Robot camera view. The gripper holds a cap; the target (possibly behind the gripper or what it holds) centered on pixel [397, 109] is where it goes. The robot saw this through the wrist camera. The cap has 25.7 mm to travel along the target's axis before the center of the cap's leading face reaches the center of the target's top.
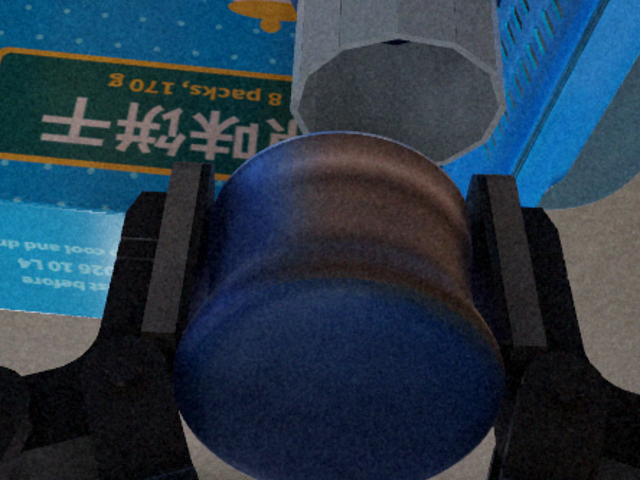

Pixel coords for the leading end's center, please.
(339, 239)

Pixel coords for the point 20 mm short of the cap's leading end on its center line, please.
(338, 318)

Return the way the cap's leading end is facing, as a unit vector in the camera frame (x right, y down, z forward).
[0.04, -0.60, 0.80]

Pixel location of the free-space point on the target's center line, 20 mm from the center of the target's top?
(398, 196)

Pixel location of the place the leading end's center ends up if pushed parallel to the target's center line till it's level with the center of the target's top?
(343, 127)

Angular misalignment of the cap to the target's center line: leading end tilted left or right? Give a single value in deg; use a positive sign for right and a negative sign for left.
-1

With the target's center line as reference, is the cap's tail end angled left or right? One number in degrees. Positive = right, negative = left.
+1

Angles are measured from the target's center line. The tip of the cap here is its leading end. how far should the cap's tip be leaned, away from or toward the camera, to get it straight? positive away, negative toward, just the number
-18°

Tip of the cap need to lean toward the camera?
Yes

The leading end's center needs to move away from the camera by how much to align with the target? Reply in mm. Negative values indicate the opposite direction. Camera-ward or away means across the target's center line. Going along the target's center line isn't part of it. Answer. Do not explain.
-5.7

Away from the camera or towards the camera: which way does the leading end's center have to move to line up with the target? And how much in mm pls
5.7 mm towards
